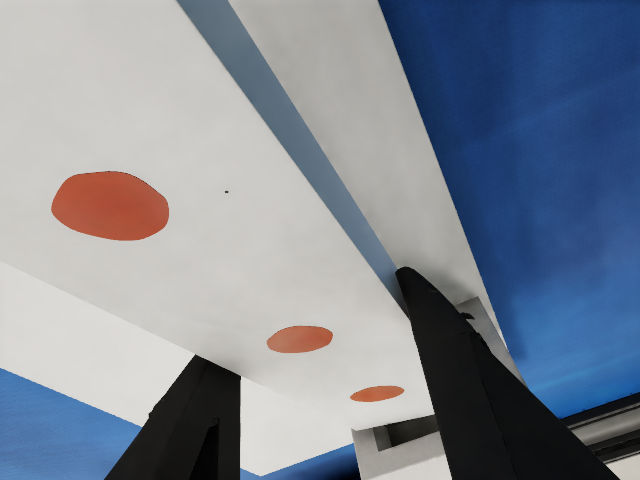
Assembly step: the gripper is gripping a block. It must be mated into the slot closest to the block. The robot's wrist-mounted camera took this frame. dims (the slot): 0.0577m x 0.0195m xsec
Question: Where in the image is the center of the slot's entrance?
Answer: (429, 410)
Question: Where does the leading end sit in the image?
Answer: (408, 401)
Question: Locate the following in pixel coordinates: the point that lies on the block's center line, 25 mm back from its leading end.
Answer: (392, 387)
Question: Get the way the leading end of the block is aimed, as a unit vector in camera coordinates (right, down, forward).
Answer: [0.43, 0.51, 0.75]
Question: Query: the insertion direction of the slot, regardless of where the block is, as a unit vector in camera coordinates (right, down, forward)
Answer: [0.44, 0.60, 0.66]
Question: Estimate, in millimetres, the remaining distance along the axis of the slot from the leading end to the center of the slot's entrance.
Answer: 7.3 mm
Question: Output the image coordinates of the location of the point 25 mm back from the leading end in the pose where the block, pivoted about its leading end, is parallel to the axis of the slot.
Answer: (390, 380)
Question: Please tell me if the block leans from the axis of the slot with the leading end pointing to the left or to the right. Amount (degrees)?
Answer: 1° left
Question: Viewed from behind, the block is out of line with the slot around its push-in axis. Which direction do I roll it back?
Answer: Counterclockwise
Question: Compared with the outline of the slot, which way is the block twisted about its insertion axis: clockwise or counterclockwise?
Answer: It's twisted clockwise.
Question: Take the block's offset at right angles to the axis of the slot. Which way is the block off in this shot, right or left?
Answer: It's off to the left.
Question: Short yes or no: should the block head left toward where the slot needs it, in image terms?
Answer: No
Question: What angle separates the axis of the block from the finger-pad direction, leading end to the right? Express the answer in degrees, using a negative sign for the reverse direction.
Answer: -1
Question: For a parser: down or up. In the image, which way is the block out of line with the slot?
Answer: up
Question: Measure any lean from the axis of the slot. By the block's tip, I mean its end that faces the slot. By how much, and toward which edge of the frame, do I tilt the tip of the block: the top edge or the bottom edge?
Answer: 7° toward the bottom edge
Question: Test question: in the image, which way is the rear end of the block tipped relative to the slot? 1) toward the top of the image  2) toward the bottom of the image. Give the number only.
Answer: 2
